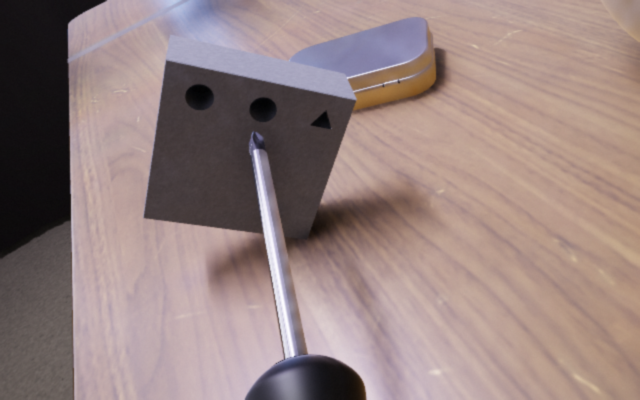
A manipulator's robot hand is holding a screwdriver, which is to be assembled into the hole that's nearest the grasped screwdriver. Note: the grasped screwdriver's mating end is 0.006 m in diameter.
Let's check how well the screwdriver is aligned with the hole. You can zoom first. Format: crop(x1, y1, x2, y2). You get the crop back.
crop(180, 80, 300, 200)
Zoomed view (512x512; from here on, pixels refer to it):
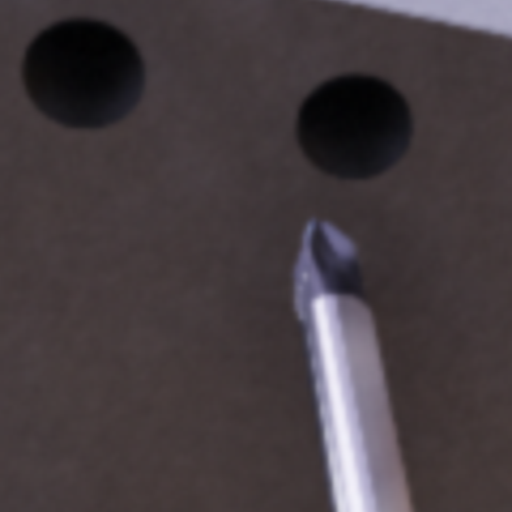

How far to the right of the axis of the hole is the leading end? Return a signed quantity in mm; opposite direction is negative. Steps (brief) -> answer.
Leading end at (318, 227), hole at (354, 127)
Gap along the axis ≈ 18.2 mm
Pushed straight in, it lands at (307, 131)
Its miss has a component of 46.8 px to the left
Scale that way ≈ 10.74 px/mm
Offset = 46.8 / 10.74 = 4.4 mm
Final answer: -4.4

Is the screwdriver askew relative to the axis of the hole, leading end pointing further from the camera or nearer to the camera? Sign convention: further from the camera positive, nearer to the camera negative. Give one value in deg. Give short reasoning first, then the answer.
If it were straight, the screwdriver would be seen about 29° from end-on
It's seen about 35° from end-on
Its back end leans 35 - 29 = 6° further from the camera, so its leading end points nearer to the camera
Final answer: -6

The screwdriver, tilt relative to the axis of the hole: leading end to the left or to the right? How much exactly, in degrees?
Left, 2°

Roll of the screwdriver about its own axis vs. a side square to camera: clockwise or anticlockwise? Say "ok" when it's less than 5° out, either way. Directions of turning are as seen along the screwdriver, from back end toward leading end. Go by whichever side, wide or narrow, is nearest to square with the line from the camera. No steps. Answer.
Clockwise

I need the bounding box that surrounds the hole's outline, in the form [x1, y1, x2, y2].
[296, 74, 412, 179]

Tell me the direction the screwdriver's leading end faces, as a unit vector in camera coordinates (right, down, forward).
[-0.19, -0.66, 0.73]

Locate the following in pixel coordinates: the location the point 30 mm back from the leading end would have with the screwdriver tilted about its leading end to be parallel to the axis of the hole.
(339, 417)
